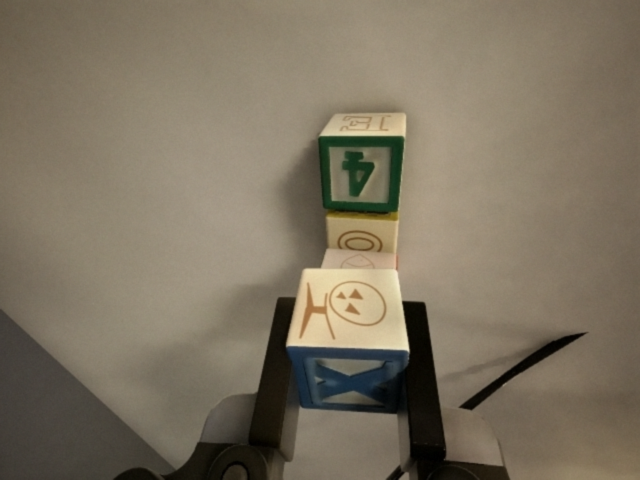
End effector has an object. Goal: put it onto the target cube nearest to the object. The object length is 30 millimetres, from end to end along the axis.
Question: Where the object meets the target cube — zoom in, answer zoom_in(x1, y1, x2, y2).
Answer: zoom_in(240, 190, 530, 480)
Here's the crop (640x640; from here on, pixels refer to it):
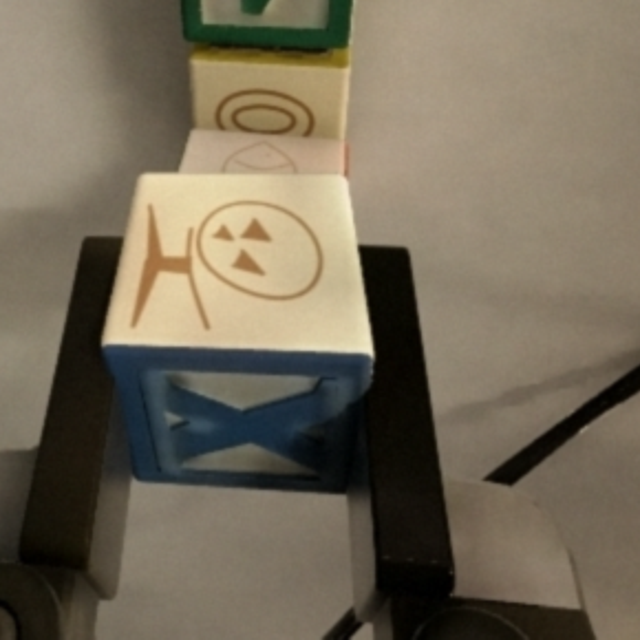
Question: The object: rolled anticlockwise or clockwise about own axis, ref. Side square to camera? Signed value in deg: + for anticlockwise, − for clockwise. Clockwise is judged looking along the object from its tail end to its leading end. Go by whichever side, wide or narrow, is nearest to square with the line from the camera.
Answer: +4
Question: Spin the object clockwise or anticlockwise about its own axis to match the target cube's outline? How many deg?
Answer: Clockwise, 1°
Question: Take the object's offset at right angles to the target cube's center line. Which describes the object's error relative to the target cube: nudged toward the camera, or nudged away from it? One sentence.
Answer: It's nudged away from the camera.
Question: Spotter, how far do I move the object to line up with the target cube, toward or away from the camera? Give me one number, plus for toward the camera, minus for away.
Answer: +4.6 mm
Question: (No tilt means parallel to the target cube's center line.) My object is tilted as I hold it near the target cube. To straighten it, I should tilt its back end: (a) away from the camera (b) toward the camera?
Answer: a
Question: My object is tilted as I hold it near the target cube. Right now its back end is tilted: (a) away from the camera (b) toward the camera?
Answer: b
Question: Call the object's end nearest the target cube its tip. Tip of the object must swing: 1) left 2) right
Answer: 2
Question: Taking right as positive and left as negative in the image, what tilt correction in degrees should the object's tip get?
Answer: 6°
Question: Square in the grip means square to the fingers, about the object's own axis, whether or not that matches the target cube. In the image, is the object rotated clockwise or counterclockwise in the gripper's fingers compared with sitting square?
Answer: counterclockwise
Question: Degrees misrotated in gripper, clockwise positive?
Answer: -2°
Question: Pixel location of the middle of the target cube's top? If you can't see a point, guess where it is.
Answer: [266, 97]
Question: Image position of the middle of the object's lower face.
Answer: [244, 242]
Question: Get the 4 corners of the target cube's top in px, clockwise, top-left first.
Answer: [186, 57], [351, 65], [345, 136], [191, 125]
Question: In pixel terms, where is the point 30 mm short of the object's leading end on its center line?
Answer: [236, 425]
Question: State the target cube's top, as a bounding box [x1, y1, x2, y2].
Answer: [186, 57, 351, 136]
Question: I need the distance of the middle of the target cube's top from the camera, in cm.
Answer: 13.1 cm
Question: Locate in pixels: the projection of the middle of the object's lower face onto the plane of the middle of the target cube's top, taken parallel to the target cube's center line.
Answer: [267, 117]
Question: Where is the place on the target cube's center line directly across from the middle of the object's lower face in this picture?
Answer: [242, 220]
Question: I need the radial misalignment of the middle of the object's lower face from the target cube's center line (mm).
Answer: 4.7 mm
